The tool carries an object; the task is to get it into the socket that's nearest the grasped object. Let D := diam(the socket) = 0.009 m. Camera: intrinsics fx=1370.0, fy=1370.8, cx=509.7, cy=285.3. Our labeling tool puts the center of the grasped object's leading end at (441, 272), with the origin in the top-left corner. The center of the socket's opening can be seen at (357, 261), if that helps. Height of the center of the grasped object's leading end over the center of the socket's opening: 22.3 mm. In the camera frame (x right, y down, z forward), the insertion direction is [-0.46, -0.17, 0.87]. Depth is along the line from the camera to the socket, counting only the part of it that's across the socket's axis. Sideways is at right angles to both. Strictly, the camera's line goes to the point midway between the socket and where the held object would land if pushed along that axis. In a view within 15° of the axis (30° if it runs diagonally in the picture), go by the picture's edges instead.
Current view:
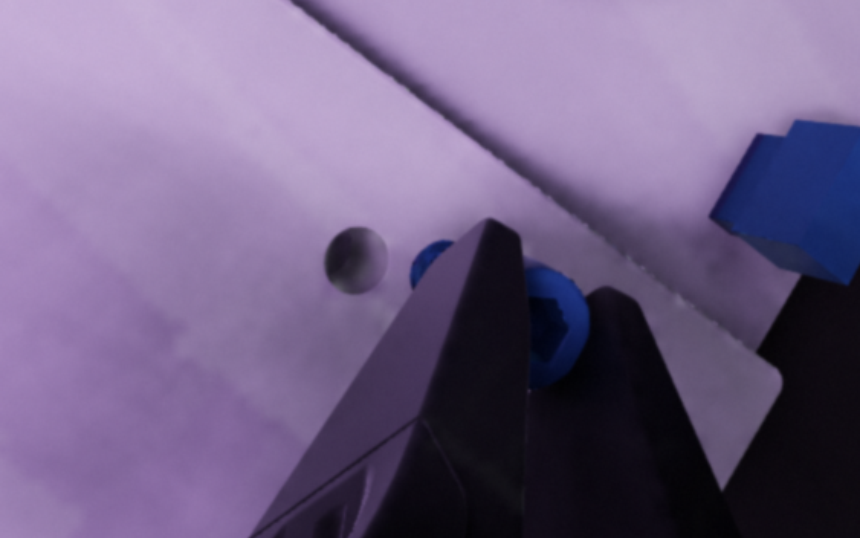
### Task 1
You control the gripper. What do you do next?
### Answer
Swing the object's tail end 3° toward the top of the picture and 4° away from the viewer, pivoting on its leading end. Move the object 3 mm toward the bottom of the picture and 1 mm toward the viewer. Then slide it straight in.

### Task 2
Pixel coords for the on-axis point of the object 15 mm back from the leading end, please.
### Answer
(486, 299)

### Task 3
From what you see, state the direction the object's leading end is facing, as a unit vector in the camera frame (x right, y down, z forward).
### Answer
[-0.38, -0.20, 0.90]

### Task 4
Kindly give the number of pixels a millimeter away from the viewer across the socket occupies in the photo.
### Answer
6.9

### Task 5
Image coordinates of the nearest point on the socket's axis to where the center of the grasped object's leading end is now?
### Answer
(425, 290)

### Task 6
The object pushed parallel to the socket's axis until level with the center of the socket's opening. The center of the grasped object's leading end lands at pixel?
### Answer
(372, 245)

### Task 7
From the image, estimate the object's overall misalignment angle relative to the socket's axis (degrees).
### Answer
5°
